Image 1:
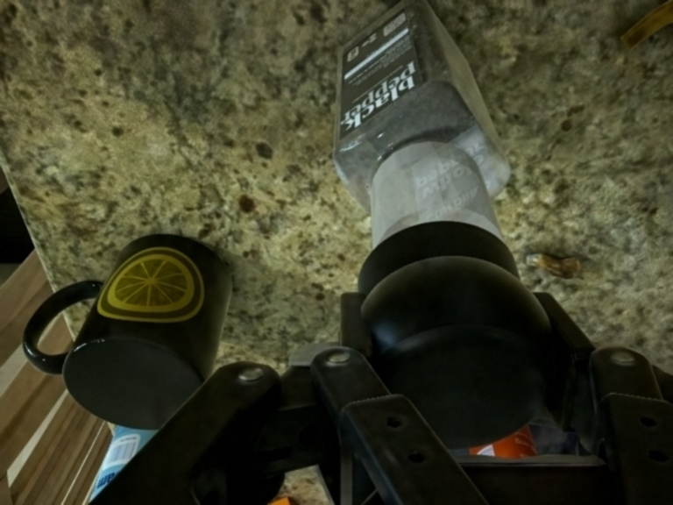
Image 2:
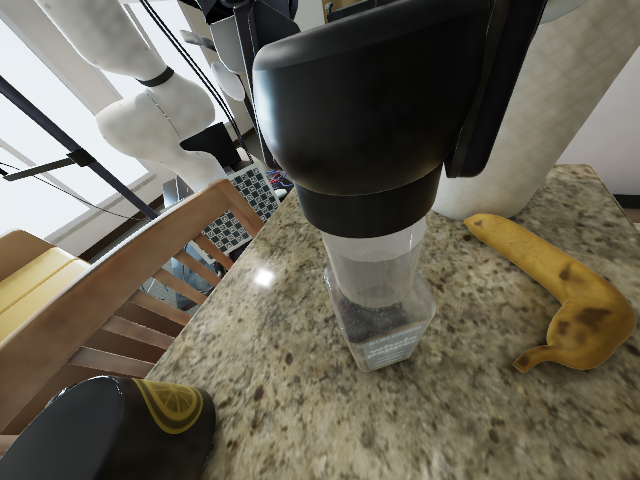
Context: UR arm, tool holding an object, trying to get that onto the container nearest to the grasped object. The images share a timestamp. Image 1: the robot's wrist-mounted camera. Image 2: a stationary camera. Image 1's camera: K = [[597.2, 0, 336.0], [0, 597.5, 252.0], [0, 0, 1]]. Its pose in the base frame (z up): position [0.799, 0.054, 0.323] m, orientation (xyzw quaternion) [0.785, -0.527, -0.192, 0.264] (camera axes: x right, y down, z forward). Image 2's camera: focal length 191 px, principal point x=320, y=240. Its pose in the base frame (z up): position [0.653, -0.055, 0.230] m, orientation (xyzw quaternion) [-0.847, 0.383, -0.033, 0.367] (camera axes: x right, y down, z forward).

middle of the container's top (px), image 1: x=438, y=260
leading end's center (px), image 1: x=436, y=285
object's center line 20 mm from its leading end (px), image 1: x=445, y=333
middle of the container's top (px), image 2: x=369, y=220
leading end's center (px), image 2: x=362, y=190
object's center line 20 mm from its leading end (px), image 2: x=359, y=134
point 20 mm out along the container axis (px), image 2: x=367, y=177
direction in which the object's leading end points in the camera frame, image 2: [0.21, 0.65, 0.73]
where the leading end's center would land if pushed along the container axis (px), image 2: x=364, y=217
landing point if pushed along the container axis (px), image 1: x=431, y=257
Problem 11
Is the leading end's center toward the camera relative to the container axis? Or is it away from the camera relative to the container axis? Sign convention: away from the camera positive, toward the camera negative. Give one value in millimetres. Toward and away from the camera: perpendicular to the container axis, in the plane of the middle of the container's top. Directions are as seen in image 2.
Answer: 1.9
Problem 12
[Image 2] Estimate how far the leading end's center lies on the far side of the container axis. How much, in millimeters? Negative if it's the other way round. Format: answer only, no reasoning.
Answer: 1.9
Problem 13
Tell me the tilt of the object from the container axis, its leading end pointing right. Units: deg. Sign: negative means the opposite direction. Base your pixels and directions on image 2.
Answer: -1
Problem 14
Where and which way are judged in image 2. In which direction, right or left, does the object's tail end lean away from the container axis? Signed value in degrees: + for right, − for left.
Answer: 1
